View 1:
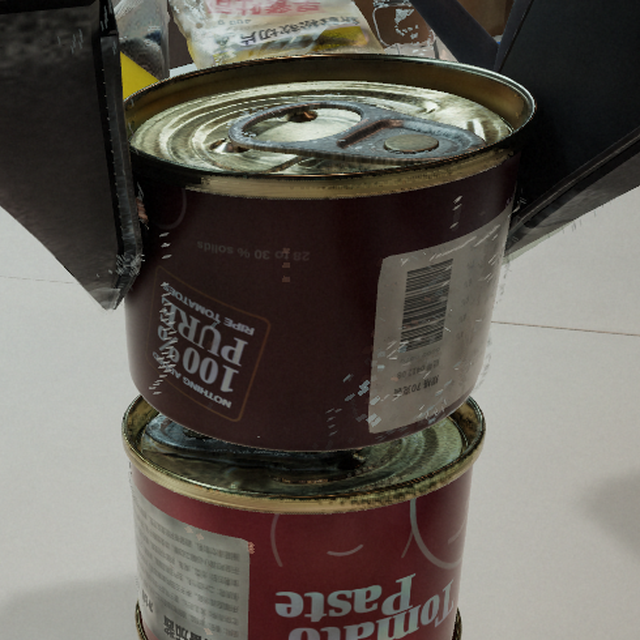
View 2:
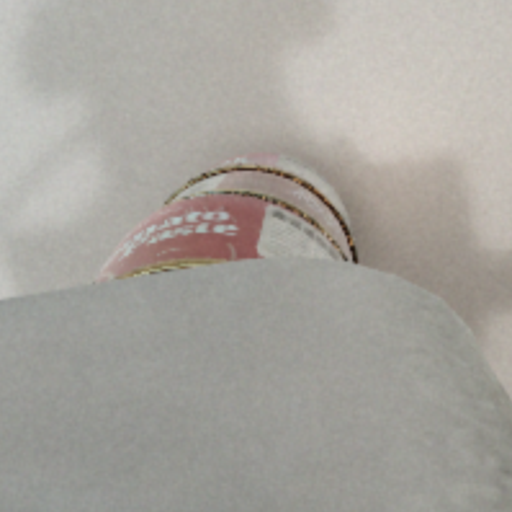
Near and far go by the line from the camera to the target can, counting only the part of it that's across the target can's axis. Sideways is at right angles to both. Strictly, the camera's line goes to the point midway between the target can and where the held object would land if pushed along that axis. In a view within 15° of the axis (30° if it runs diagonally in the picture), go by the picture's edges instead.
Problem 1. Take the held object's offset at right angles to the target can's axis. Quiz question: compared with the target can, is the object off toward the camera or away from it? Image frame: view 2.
Toward it

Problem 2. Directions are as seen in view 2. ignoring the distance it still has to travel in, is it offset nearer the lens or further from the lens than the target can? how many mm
nearer the lens, 3.0 mm

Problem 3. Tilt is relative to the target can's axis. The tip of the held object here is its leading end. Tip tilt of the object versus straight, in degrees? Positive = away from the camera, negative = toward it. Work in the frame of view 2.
-7°

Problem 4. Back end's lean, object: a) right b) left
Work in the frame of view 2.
a

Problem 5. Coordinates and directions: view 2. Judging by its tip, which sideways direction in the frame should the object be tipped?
Right

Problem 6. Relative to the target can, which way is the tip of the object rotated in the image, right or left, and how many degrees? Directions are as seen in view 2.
Left, 4 degrees
